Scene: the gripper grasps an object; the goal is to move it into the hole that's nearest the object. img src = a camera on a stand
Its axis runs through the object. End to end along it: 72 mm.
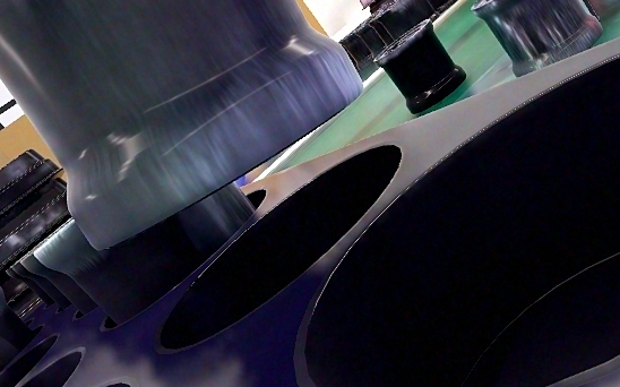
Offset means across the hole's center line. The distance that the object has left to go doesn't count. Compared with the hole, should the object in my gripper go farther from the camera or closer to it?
It should go farther from the camera.

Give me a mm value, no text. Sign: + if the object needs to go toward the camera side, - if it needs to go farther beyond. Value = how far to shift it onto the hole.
-3

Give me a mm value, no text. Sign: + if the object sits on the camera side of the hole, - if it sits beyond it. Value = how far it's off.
3

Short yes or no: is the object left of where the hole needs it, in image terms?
No

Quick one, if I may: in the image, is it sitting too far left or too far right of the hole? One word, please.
right

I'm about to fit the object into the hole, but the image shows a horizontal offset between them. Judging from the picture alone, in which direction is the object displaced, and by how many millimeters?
Right, 2 mm.

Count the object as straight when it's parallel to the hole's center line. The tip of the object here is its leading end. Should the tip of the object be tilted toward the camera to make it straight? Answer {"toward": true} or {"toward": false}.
{"toward": false}

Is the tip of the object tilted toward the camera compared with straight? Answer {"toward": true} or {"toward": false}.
{"toward": true}

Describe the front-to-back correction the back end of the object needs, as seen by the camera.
Leaning toward the camera

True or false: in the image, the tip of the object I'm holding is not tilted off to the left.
False

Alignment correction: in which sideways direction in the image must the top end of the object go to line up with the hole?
Left
